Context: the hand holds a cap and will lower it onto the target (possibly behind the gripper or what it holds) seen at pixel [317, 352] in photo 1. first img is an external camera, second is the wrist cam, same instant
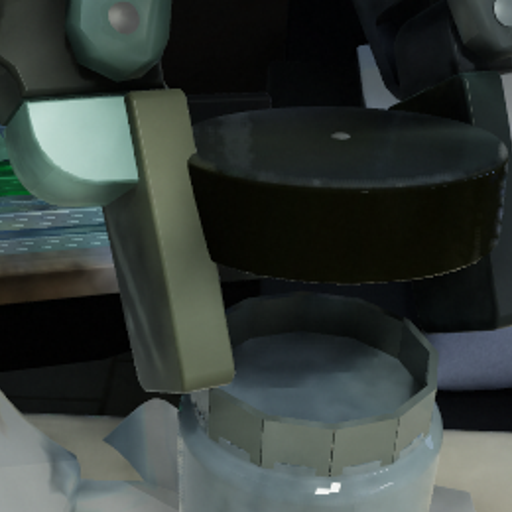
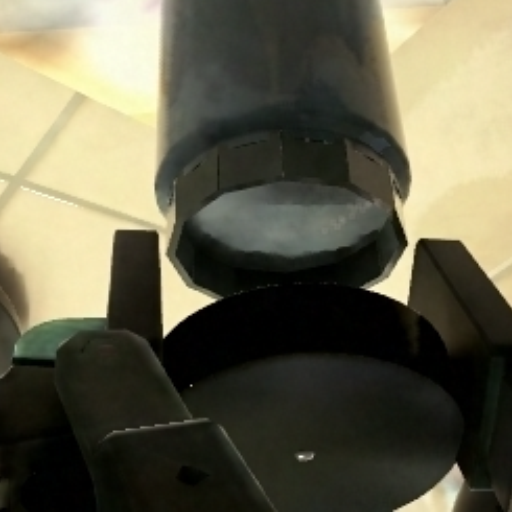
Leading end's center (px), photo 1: (337,227)
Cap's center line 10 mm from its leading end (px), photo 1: (339,154)
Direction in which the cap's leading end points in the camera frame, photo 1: [-0.02, 0.88, 0.47]
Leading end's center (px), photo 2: (296,379)
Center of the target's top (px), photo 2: (286,249)
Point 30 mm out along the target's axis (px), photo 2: (299,426)
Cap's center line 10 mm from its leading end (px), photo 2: (303,439)
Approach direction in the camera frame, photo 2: [0.02, -0.76, 0.65]
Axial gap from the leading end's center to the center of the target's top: 22 mm
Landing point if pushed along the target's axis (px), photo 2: (287,256)
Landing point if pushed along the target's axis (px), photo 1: (325,358)
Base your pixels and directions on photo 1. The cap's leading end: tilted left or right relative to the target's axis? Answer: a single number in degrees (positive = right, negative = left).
+3.7
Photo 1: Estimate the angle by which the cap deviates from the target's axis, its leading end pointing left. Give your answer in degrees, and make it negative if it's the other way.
-3.7
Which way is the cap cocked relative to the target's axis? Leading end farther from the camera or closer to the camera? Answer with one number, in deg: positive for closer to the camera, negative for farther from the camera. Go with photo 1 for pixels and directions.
+7.3
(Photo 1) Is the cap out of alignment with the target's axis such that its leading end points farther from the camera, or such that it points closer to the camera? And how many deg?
Closer, 7.3°
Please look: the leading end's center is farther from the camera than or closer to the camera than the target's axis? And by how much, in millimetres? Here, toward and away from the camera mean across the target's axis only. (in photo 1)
Closer, 1 mm
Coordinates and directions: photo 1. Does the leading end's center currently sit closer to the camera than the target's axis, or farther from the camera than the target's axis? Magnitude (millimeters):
Closer, 1 mm
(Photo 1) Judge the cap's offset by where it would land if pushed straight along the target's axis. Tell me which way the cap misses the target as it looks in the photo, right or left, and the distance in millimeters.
Right, 1 millimeter
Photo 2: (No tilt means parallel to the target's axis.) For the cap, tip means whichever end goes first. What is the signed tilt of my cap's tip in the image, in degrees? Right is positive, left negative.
-2.1°
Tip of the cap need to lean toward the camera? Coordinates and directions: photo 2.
Yes
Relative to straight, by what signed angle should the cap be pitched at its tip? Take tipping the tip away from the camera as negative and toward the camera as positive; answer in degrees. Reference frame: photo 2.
+8.0°
